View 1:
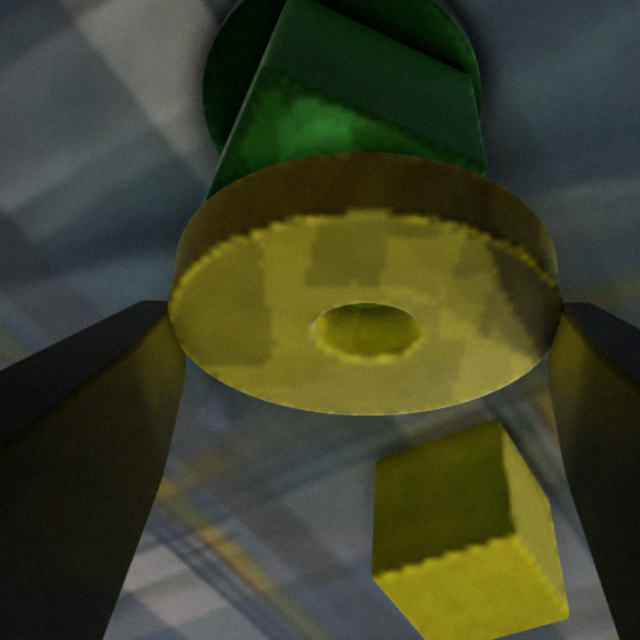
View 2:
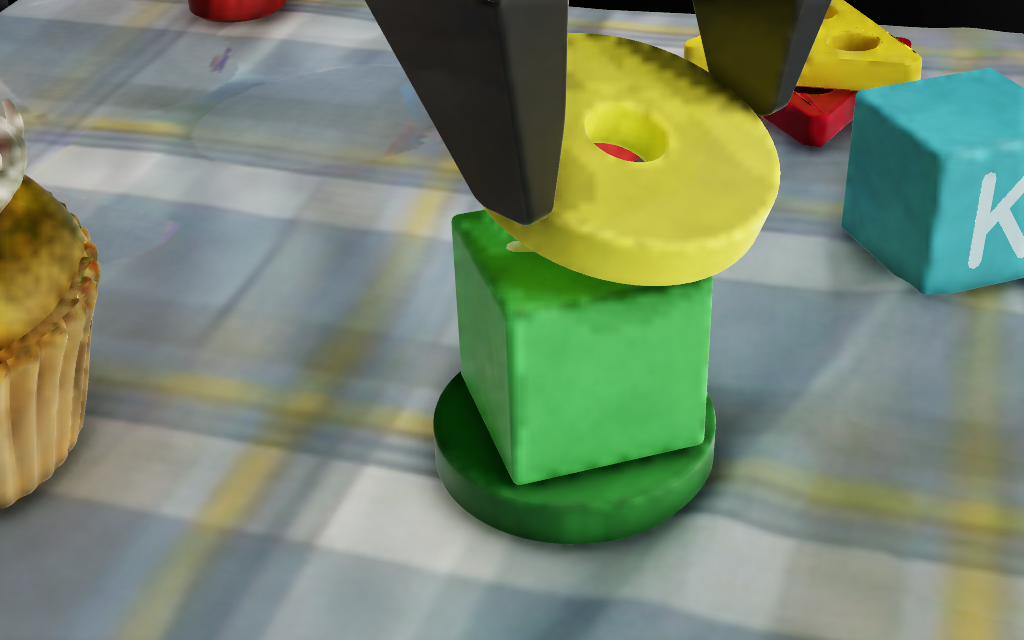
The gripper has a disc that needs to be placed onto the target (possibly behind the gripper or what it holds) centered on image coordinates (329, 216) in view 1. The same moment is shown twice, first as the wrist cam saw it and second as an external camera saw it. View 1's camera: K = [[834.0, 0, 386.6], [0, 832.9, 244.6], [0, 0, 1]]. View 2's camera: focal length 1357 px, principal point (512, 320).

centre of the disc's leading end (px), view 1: (367, 276)
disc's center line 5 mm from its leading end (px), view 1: (366, 312)
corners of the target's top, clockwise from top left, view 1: (261, 64), (493, 169), (385, 340), (178, 261)
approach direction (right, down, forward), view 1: [0.02, -0.55, 0.83]
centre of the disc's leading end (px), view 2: (612, 173)
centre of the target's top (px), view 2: (576, 242)
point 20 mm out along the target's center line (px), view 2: (575, 114)
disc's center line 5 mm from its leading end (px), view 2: (622, 146)
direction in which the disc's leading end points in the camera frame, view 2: [-0.22, 0.66, 0.72]
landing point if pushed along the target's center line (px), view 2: (611, 234)
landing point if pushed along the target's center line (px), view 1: (369, 231)
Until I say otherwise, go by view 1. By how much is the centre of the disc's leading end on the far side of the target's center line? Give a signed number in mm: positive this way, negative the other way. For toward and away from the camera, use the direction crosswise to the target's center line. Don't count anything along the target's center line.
+1.6
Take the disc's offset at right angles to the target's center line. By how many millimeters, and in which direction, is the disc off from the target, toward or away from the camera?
1.6 mm away from the camera
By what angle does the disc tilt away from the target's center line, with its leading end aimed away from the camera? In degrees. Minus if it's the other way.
-20
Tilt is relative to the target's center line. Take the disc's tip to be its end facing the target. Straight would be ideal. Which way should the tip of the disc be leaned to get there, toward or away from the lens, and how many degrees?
Away from the lens, 20°
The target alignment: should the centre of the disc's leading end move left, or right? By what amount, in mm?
left, 5.3 mm
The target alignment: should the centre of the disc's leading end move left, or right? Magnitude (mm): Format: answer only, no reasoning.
left, 5.3 mm
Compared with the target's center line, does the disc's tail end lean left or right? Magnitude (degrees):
right, 3°
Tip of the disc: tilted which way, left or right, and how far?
3° to the left
